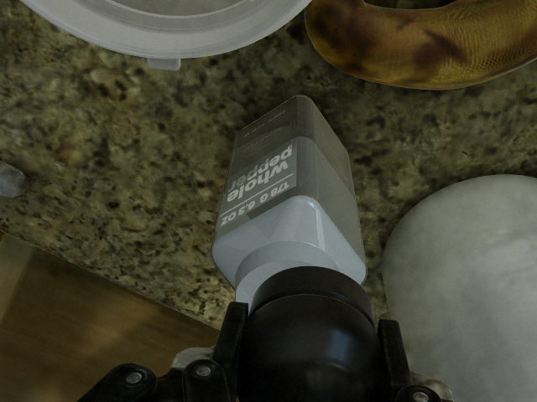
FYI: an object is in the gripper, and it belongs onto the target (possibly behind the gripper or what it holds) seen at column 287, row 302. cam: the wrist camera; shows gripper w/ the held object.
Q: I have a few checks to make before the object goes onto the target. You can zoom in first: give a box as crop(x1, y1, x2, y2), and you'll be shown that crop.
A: crop(170, 142, 430, 402)
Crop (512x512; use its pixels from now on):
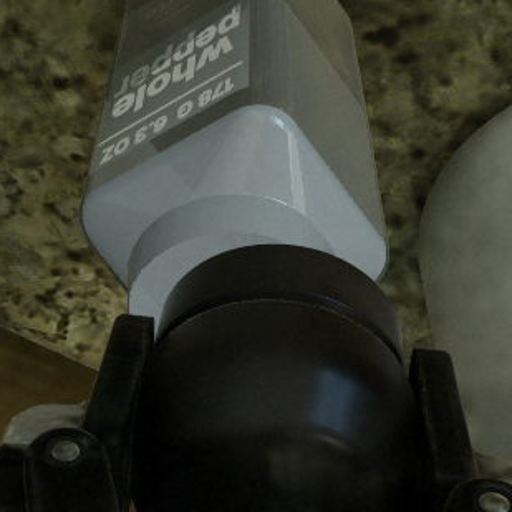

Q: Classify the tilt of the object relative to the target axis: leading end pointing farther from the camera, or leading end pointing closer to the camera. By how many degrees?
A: 0°

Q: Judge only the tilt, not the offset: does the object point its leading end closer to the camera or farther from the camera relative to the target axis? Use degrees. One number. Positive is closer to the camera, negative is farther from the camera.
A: 0

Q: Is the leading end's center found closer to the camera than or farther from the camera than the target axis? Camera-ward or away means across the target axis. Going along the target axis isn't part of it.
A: Farther

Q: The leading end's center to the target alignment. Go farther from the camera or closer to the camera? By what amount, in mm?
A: 1.5 mm closer
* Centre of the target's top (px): (231, 315)
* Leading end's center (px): (279, 337)
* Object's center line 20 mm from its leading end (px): (275, 415)
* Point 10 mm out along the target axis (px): (231, 352)
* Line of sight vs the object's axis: 44°
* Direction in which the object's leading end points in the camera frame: [0.10, -0.53, 0.84]
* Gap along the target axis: 4.4 mm
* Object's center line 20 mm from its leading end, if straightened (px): (282, 416)
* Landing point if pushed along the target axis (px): (278, 321)
